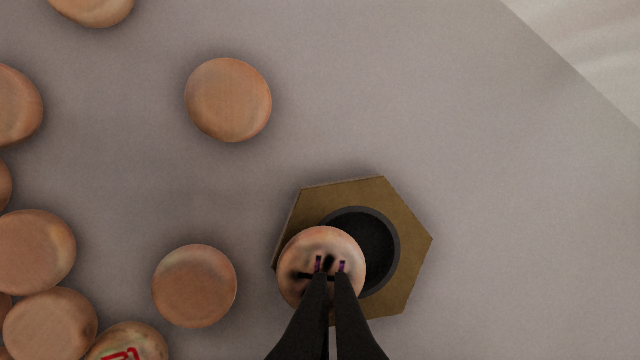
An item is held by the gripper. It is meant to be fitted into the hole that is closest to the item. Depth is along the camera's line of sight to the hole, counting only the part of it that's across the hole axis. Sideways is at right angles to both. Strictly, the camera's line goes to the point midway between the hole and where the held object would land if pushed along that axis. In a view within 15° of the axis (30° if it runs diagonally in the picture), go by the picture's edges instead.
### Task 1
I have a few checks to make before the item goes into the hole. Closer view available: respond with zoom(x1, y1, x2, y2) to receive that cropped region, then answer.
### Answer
zoom(210, 130, 440, 360)
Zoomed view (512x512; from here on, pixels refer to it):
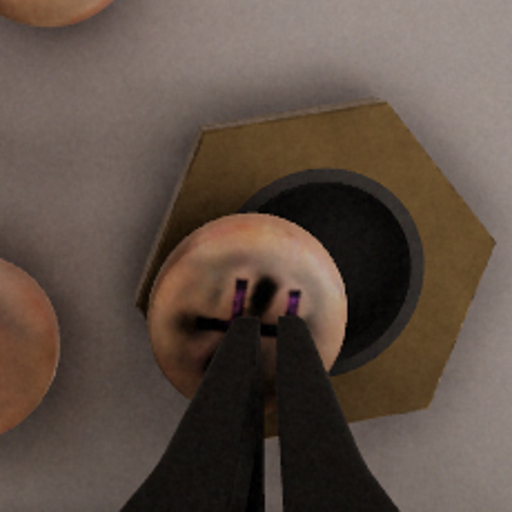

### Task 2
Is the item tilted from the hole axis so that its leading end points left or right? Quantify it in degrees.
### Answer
Right, 8°

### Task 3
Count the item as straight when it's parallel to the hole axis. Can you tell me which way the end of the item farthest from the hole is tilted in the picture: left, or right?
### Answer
Left

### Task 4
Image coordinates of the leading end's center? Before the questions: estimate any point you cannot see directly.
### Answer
[248, 300]

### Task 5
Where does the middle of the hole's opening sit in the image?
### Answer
[319, 274]

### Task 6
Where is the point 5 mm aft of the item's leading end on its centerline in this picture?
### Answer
[247, 312]

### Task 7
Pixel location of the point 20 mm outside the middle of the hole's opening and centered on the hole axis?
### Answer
[346, 312]

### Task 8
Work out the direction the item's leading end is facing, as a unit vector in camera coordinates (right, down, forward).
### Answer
[0.03, -0.14, 0.99]

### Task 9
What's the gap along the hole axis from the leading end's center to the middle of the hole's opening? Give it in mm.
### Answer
6.9 mm

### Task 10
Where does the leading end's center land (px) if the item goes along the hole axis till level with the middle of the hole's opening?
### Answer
[243, 288]
